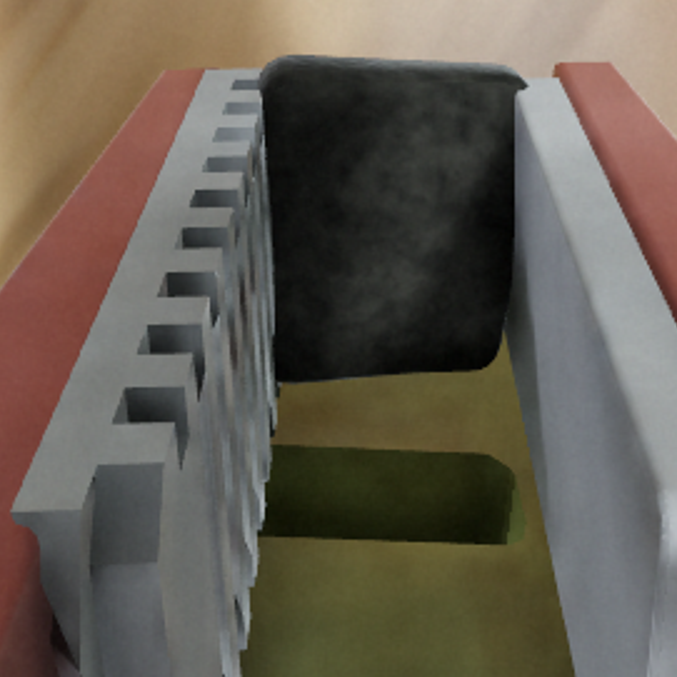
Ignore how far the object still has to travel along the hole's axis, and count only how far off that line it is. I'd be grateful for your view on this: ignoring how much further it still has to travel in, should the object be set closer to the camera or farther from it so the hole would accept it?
closer
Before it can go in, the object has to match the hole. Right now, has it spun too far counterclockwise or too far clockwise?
counterclockwise
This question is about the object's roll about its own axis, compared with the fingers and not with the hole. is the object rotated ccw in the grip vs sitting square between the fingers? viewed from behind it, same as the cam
yes
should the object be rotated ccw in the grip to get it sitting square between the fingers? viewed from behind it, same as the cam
no
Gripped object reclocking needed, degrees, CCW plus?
-9°
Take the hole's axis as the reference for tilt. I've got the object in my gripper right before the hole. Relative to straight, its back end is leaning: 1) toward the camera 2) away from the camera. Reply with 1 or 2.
1
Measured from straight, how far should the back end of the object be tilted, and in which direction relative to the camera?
5°, away from the camera
